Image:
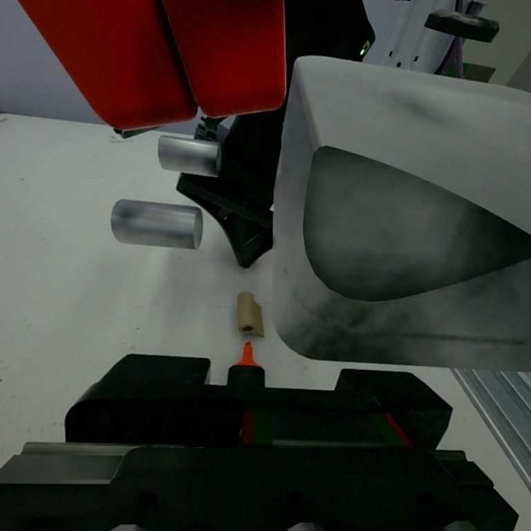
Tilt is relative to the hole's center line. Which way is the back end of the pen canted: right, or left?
It's canted left.
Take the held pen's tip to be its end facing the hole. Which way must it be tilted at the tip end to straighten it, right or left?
left
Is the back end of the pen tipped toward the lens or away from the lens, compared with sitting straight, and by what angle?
Toward the lens, 14°
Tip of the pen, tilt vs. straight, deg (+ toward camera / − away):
-14°
